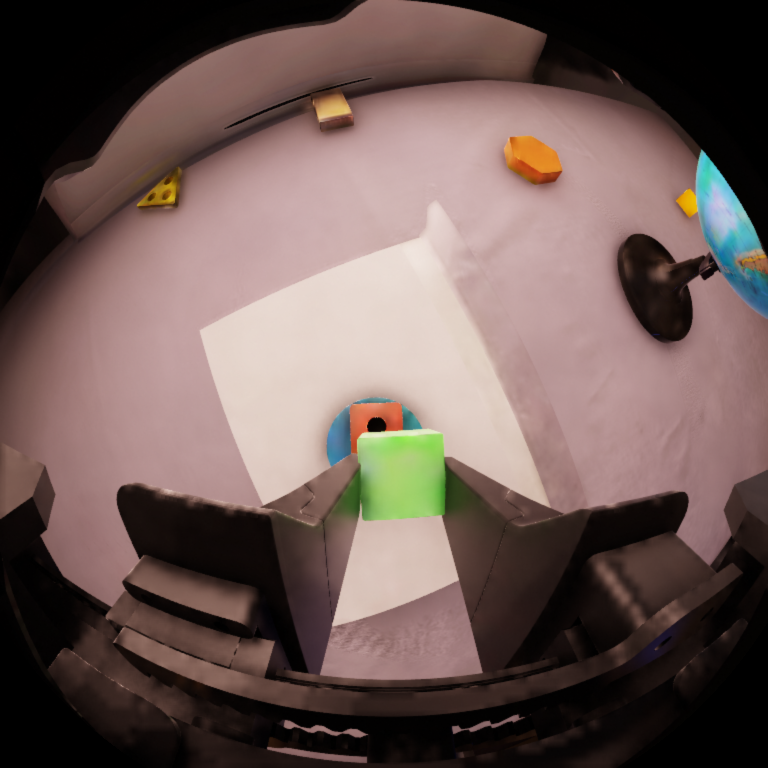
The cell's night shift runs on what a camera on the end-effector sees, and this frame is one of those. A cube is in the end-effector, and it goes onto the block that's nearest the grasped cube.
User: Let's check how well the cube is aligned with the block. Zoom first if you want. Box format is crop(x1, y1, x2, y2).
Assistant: crop(290, 350, 490, 550)
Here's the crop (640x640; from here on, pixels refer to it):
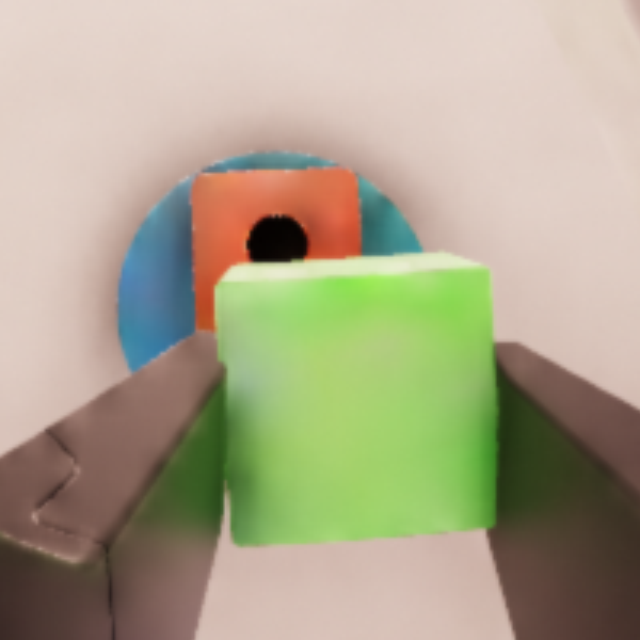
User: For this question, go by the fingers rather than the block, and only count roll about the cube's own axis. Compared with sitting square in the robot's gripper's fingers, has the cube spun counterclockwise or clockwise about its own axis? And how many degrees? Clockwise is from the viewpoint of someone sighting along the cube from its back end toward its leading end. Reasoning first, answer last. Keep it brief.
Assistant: Across its leading end, its midline runs from (235,372) to (453,358)
Square in the fingers, that would run from (235,362) to (453,369)
So it's rolled about 6° counterclockwise
Answer: Counterclockwise, 6°
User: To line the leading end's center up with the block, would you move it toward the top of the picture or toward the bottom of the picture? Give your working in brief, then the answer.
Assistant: Leading end at (345,366), block at (279,311)
Gap along the axis ≈ 29.8 mm
Pushed straight on, it lands at (332,340)
Its miss has a component of 28.5 px toward the bottom of the picture
Scale that way ≈ 6.45 px/mm
Offset = 28.5 / 6.45 = 4.4 mm
Answer: Up
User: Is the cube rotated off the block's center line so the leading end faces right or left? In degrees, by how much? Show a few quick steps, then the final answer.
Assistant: Leading end at (345,366)
20 mm back along its center line: (356,398)
If it were straight, that would be at (357,392)
The difference has a component of 1.7 px left
At about 9.59 px/mm, that's 1.7 / 9.59 = 0.2 mm
Its back end leans asin(0.2 / 20) = 1° that way, so its leading end points right
Answer: Right, 1°
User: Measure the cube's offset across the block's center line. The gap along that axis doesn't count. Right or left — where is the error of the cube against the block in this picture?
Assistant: Right
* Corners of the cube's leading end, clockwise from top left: (229,264), (447,251), (457,462), (242,477)
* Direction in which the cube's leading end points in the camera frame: [-0.01, 0.09, 1.00]
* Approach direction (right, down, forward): [-0.02, 0.12, 0.99]
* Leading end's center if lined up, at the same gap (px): (279,331)
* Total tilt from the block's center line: 2°
